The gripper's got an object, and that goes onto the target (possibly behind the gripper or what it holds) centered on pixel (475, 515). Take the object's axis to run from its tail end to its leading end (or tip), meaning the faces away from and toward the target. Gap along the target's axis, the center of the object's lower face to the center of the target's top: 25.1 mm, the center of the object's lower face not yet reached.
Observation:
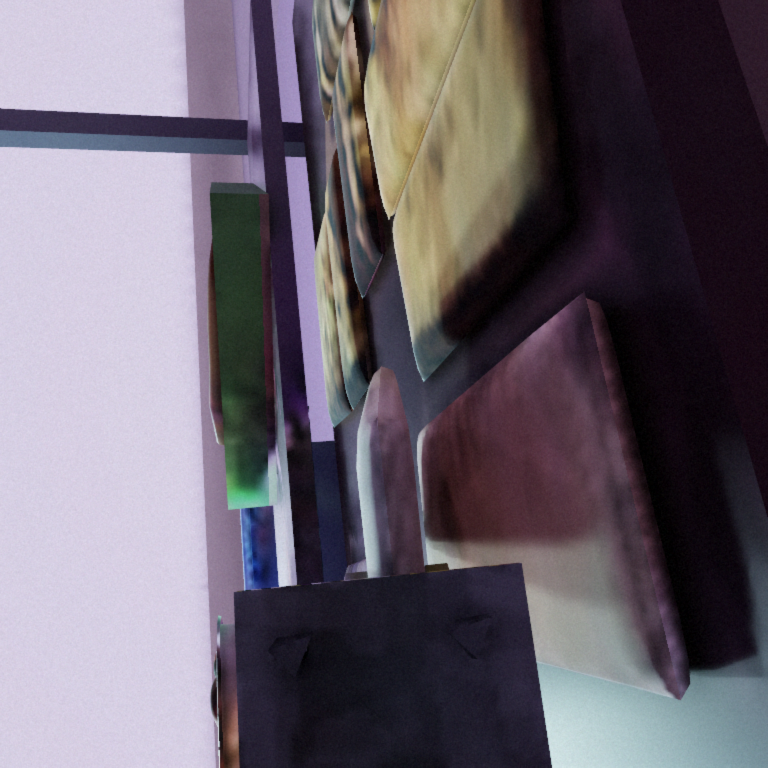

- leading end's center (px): x=415, y=520
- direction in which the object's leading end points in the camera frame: [0.99, -0.10, -0.01]
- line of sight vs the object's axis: 89.0°
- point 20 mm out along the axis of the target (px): x=422, y=521
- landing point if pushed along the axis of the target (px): x=484, y=512

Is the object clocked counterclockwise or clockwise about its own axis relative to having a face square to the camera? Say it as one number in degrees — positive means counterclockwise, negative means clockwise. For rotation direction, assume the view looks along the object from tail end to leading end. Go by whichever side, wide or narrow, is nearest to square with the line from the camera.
-17.6

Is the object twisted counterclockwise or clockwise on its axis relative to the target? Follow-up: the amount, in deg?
21.1° clockwise

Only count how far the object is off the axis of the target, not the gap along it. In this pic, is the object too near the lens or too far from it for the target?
Too near

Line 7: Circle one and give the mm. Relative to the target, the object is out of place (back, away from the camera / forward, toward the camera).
Forward, toward the camera, 8.2 mm

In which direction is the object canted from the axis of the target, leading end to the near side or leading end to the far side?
near side

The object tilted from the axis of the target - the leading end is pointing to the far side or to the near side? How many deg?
14.7° to the near side
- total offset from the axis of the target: 8.2 mm
